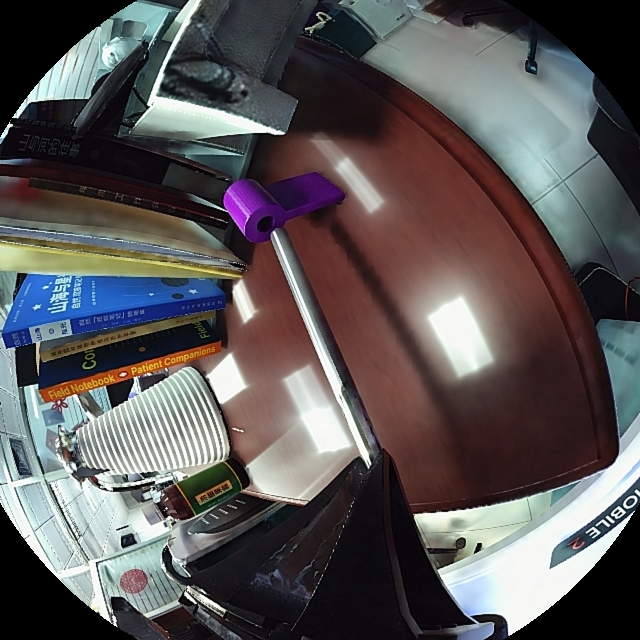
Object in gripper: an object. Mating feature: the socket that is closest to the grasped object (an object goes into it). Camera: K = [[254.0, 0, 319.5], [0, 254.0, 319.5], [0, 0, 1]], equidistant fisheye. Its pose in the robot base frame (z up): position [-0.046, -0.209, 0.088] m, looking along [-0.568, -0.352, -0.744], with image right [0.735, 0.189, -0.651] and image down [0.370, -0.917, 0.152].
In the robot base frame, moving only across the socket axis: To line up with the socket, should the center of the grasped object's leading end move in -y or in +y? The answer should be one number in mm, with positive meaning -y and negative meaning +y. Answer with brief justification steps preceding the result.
Move right ≈ -2.4 mm, along [0.39, 0.75, -0.54]
Move away from the camera ≈ -6.1 mm, along [-0.25, -0.48, -0.84]
y: -2.4 × 0.75 + -6.1 × -0.48 = 1.1 mm
=> -1.1
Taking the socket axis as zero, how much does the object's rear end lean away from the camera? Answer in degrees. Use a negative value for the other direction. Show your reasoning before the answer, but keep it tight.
If it were straight, the object would be seen about 48° from end-on
It's seen about 50° from end-on
Its rear end leans 50 - 48 = 2° away from the camera, so its leading end points toward the camera
=> 2
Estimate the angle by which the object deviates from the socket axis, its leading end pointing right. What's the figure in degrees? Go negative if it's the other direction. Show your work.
Leading end at (277, 231)
50 mm back along its center line: (310, 307)
If it were straight, that would be at (330, 294)
The difference has a component of 24.3 px left
At about 2.14 px/mm, that's 24.3 / 2.14 = 11.4 mm
Its rear end leans asin(11.4 / 50) = 13° that way, so its leading end points right
=> 13
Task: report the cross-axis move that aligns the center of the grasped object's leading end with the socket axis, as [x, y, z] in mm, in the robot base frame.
[0.5, 1.1, 6.4]
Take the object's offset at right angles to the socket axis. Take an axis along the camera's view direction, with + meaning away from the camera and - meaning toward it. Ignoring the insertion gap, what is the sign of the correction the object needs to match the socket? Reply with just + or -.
-
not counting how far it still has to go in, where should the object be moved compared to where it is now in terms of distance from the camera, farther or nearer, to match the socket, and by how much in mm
nearer, 6.1 mm
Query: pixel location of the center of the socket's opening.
(265, 224)
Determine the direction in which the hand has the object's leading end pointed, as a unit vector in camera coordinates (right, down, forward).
[-0.38, -0.88, 0.30]
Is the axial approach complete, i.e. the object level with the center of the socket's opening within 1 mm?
no
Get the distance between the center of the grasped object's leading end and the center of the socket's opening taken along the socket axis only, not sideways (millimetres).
4.4
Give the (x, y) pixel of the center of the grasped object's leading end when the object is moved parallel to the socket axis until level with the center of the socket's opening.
(274, 227)
